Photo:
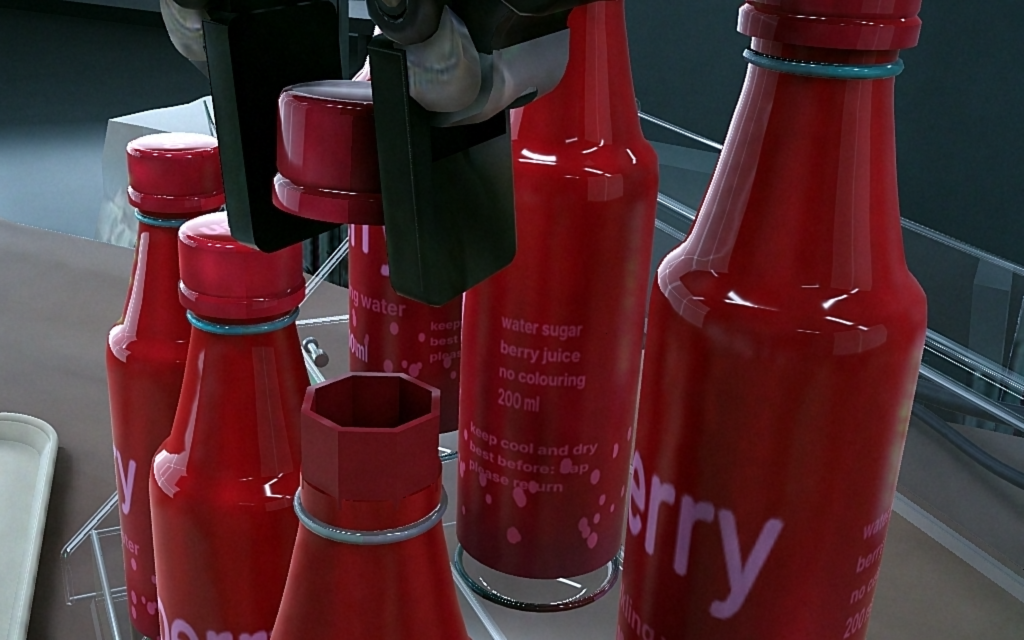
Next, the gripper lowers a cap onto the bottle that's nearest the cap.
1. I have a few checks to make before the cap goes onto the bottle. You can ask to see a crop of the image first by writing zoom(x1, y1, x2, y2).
zoom(80, 0, 590, 510)
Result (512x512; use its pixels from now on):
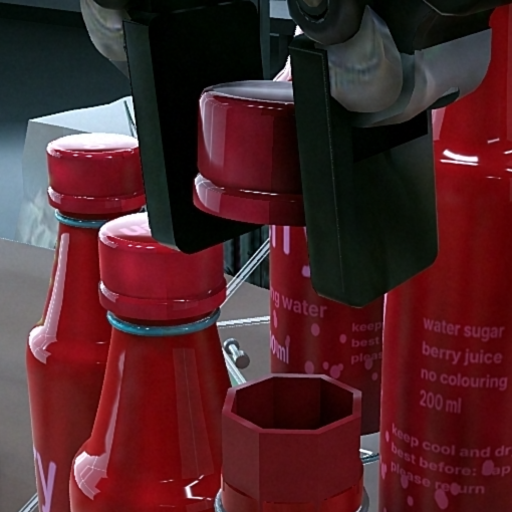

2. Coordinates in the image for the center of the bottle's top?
(293, 402)

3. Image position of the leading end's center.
(289, 204)

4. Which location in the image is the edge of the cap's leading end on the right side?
(382, 208)

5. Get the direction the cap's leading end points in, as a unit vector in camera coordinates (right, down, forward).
[-0.07, 0.95, 0.30]

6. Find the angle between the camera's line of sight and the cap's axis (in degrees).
77.6

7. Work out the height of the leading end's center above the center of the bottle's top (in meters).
0.0333

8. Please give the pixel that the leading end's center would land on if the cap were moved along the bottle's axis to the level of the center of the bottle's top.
(288, 397)

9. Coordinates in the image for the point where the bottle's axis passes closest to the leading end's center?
(294, 207)

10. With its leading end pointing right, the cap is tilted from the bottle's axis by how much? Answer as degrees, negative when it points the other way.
-1.9

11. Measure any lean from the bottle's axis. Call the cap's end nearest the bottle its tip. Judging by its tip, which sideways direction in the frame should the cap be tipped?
Right

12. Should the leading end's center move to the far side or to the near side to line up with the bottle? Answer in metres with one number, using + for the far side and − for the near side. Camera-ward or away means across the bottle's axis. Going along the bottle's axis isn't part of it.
-0.0016

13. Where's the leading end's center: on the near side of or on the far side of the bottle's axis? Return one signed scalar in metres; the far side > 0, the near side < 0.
0.0016

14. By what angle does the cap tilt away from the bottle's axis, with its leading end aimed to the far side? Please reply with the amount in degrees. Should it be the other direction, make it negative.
-3.9

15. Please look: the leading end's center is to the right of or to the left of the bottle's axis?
Left

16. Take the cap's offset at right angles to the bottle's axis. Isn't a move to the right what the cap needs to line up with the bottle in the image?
Yes

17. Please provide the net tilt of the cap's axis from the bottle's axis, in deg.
4.3
